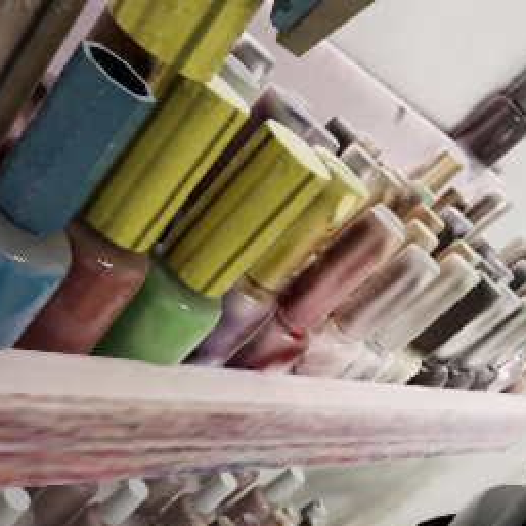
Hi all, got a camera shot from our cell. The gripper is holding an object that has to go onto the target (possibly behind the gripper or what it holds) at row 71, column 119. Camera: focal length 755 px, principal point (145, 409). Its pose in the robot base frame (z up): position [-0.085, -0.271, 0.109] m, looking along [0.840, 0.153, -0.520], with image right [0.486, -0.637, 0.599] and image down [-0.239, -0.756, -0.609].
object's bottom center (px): (159, 44)
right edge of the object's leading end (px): (209, 82)
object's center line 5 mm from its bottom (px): (177, 17)
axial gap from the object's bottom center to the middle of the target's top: 8 mm
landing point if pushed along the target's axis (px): (131, 84)
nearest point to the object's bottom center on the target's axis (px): (147, 30)

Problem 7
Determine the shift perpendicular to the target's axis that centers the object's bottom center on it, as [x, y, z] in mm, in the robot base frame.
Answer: [0.0, 3.3, 0.0]

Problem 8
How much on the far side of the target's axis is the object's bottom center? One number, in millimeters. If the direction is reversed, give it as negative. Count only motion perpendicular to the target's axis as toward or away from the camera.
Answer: -2

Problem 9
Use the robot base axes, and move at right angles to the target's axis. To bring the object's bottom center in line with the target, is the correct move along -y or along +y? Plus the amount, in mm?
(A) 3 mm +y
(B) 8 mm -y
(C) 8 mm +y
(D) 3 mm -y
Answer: A

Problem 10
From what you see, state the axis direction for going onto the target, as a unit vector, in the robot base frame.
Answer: [0.00, 0.00, -1.00]

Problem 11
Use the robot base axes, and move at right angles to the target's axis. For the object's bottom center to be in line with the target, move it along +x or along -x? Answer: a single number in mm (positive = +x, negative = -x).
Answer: 0

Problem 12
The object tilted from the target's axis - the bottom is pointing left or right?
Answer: right

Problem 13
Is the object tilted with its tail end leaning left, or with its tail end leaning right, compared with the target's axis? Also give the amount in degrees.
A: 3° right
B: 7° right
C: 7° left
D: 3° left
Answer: D
